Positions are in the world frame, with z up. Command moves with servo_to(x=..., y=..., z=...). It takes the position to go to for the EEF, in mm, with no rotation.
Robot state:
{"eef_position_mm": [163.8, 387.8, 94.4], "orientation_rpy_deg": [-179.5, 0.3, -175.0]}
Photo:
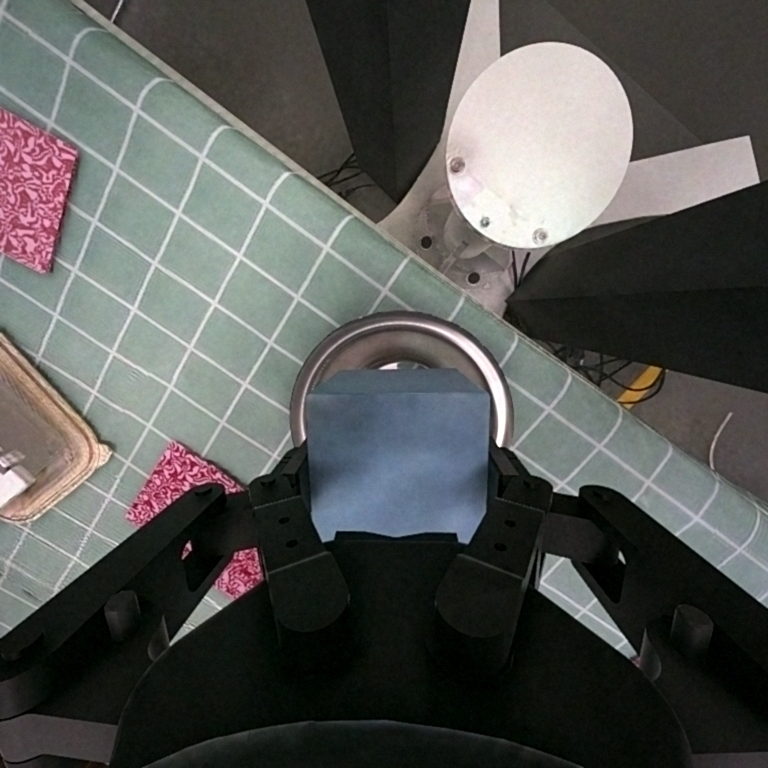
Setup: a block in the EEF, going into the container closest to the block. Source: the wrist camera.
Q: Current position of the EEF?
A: [163.8, 387.8, 94.4]
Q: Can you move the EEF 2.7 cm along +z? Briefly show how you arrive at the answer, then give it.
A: Now at [163.8, 387.8, 94.4]
Move by [0.0, 0.0, 27.0]
x: 163.8 + 0.0 = 163.8
y: 387.8 + 0.0 = 387.8
z: 94.4 + 27.0 = 121.4
Answer: servo_to(x=163.8, y=387.8, z=121.4)
